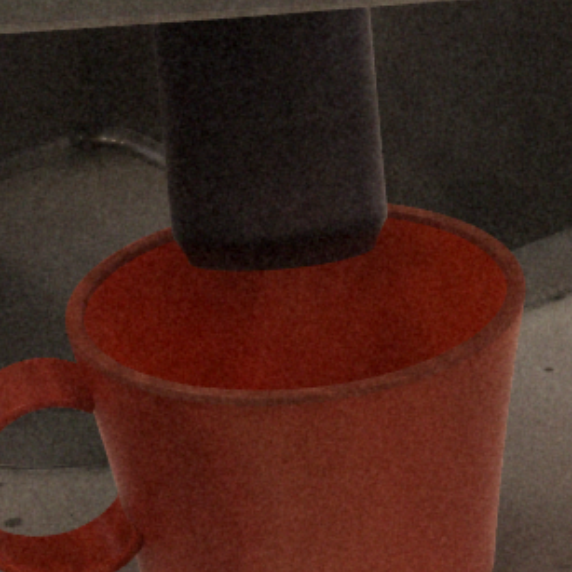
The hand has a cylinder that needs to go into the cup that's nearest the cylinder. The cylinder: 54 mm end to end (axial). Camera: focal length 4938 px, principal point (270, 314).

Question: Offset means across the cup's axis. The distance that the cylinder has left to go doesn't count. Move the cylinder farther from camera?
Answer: No

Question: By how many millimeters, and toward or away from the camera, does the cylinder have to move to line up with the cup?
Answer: 4 mm toward the camera.

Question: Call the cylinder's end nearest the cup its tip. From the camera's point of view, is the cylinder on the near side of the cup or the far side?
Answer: The far side.

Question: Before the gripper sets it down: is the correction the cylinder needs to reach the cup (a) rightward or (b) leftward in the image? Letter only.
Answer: a

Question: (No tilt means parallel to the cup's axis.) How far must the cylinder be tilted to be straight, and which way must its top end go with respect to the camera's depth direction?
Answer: 15 degrees, top end toward the camera

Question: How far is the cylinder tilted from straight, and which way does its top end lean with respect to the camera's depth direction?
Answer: 15 degrees, top end away from the camera
